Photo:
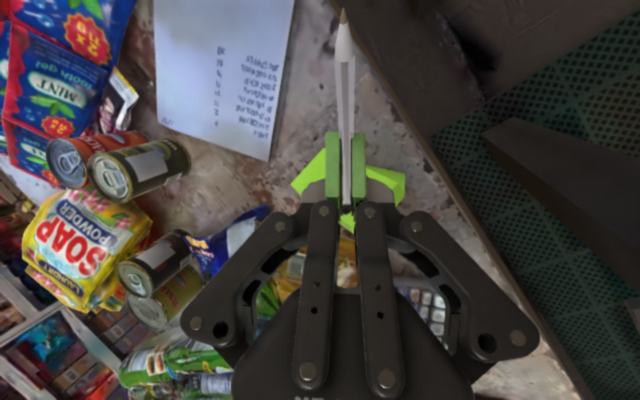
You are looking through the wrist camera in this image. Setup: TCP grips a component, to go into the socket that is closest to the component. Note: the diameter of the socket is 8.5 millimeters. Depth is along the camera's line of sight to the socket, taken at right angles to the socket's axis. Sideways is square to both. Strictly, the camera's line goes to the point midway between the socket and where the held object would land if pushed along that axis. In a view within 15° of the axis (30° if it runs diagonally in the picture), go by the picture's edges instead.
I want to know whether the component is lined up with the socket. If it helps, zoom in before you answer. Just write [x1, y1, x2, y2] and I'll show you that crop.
[300, 150, 400, 250]
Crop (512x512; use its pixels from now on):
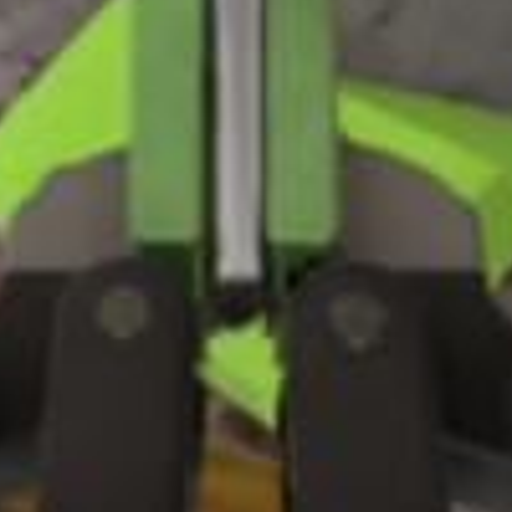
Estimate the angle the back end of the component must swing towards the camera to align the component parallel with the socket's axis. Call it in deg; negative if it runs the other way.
-19
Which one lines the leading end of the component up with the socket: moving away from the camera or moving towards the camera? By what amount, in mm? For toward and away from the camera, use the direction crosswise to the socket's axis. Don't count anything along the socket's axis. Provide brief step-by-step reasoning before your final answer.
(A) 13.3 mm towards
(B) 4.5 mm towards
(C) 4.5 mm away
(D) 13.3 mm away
Leading end at (246, 260), socket at (237, 301)
Gap along the axis ≈ 1.3 mm
Pushed straight in, it lands at (249, 264)
Its miss has a component of 23.7 px away from the camera
Scale that way ≈ 5.27 px/mm
Offset = 23.7 / 5.27 = 4.5 mm
Answer: B
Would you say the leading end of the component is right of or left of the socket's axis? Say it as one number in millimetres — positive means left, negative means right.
-4.7
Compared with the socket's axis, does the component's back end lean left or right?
Right
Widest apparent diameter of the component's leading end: 52 px
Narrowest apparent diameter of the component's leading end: 47 px
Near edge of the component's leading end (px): (258, 281)
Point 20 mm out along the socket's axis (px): (185, 230)
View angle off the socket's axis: 37°
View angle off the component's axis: 23°
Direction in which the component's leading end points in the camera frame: [0.11, 0.40, 0.91]
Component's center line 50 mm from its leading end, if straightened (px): (102, 49)
